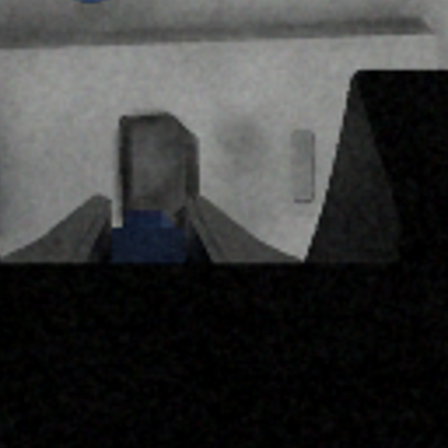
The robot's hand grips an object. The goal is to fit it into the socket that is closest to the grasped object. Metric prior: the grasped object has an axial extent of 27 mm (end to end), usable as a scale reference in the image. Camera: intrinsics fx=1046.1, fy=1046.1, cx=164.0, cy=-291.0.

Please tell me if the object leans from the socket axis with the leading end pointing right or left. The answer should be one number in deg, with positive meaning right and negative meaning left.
1
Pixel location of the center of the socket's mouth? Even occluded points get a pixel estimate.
[159, 175]
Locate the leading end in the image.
[149, 263]
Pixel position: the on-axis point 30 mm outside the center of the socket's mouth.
[166, 259]
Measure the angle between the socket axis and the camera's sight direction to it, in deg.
24°
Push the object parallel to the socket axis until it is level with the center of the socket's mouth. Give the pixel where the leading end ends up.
[145, 176]
